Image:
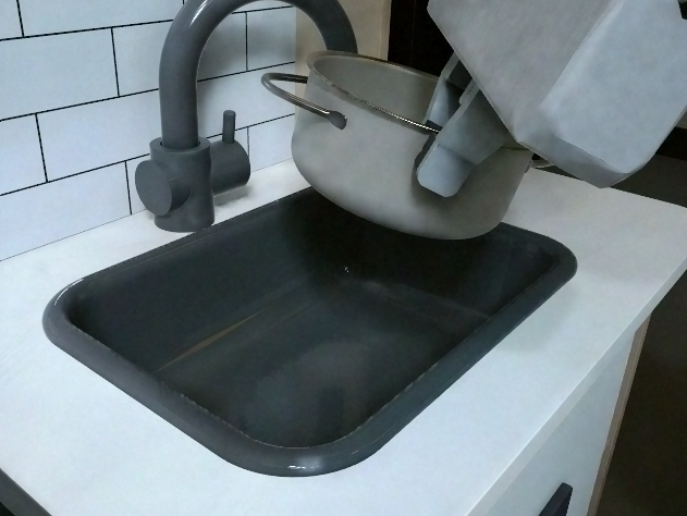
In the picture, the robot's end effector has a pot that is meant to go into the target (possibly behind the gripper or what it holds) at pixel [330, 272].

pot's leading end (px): [391, 194]
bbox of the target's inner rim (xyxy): [33, 174, 575, 474]
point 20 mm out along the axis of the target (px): [331, 236]
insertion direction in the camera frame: [-0.04, 0.89, 0.46]
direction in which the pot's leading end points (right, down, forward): [-0.30, 0.85, 0.43]

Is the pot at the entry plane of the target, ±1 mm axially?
no
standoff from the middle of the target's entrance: 36 mm
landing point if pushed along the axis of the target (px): [387, 257]

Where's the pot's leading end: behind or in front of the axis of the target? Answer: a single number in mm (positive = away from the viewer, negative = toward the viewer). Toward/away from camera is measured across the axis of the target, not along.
20

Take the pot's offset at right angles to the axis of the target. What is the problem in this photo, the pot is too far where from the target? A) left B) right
B

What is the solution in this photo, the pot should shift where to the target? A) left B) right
A

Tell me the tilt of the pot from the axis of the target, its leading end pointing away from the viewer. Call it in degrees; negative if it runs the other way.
-1

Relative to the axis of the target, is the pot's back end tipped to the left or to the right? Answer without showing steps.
right

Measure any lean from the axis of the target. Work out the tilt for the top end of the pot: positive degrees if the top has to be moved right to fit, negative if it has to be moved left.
-15°
